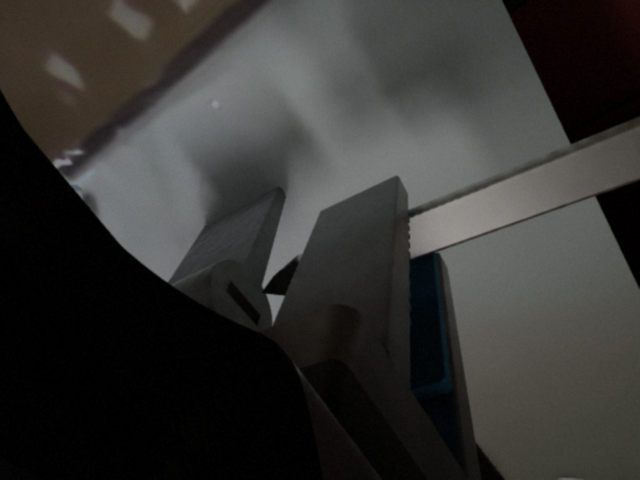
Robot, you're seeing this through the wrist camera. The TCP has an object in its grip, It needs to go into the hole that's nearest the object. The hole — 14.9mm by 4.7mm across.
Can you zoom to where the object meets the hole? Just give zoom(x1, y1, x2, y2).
zoom(200, 240, 300, 340)
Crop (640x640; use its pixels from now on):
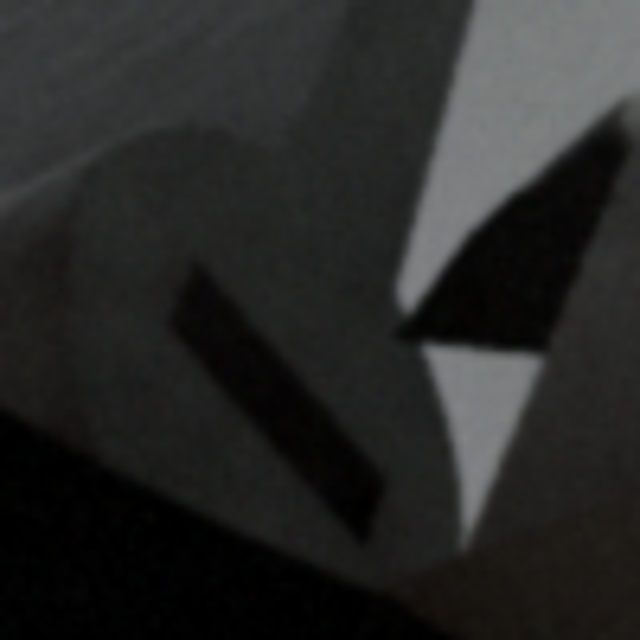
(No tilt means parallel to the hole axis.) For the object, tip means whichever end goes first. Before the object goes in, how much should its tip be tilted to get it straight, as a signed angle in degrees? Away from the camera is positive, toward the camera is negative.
-4°
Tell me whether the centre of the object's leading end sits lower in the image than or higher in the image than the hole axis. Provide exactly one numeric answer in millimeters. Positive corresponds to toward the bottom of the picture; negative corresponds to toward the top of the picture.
-0.7
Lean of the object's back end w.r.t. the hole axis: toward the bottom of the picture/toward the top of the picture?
Down
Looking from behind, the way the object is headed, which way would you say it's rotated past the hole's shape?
Clockwise.
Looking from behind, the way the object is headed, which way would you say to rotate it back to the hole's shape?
Counterclockwise.
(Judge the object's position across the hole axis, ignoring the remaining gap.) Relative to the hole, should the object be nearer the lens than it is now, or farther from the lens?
Nearer
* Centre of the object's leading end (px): (391, 340)
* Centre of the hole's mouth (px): (280, 405)
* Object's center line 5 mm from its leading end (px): (476, 307)
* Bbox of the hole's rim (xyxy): [167, 259, 386, 549]
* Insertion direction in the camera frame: [-0.84, 0.40, 0.35]
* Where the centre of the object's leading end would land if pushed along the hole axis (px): (313, 375)
